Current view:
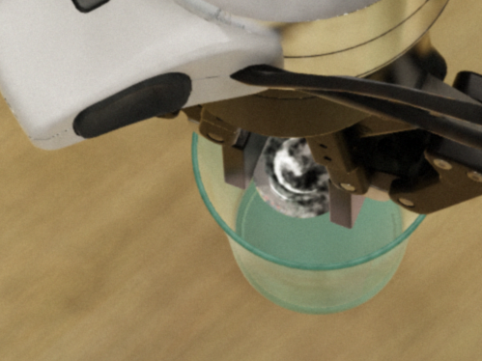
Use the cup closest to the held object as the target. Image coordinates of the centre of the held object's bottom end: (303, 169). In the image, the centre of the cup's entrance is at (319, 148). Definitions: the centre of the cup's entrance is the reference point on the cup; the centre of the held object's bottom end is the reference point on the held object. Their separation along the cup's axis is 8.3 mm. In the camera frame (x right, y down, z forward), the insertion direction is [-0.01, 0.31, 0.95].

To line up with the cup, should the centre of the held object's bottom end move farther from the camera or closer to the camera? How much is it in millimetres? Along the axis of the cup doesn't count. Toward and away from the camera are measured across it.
9.8 mm farther
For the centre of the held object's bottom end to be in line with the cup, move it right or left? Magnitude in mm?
4.7 mm right
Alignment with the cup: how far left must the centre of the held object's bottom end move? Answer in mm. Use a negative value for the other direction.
-4.7
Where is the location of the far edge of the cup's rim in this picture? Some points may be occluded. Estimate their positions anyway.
(318, 34)
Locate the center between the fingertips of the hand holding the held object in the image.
(301, 175)
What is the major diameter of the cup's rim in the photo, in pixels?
244
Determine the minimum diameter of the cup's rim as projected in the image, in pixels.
228
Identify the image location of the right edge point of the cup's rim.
(441, 148)
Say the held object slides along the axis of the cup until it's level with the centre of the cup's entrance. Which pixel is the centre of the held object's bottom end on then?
(303, 178)
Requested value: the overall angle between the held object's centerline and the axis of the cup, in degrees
1
